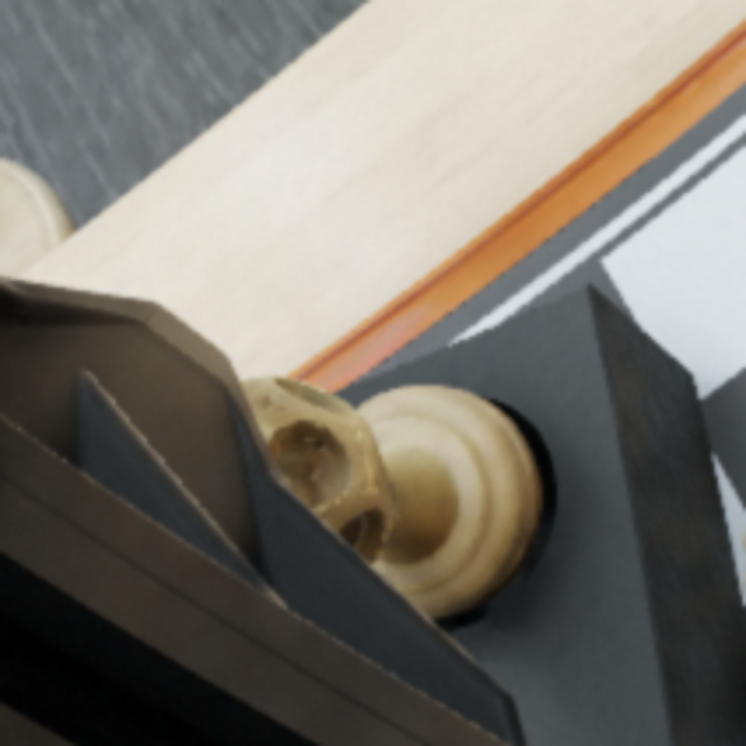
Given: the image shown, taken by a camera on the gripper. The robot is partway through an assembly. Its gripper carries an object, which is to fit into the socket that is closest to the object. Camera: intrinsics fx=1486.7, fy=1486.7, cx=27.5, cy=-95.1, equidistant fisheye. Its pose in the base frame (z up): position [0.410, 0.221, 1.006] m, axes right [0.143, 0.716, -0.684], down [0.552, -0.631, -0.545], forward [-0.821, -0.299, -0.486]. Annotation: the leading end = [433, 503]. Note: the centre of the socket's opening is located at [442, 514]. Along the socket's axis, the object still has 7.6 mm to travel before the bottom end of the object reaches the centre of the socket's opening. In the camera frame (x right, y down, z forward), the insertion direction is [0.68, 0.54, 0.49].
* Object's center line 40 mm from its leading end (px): [311, 499]
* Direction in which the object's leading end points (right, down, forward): [0.63, 0.35, 0.70]
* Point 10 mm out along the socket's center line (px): [410, 497]
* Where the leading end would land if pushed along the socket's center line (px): [456, 515]
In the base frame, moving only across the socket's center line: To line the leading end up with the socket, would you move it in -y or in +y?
-y
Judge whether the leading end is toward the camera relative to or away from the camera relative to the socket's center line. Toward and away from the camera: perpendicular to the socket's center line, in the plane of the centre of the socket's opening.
Toward
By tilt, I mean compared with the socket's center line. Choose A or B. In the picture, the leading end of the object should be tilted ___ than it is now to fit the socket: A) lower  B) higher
A
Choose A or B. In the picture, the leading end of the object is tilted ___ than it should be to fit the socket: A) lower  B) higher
B
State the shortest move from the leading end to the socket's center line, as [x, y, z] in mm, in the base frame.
[-1.8, -2.2, 0.0]
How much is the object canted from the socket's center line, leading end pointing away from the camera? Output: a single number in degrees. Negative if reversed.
+13
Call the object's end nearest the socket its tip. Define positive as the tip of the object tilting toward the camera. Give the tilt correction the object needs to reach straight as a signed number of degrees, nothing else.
13
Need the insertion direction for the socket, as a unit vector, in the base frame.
[0.00, 0.00, -1.00]
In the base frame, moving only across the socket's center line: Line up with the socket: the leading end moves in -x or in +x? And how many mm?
-x, 1.8 mm
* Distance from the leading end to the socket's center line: 2.9 mm
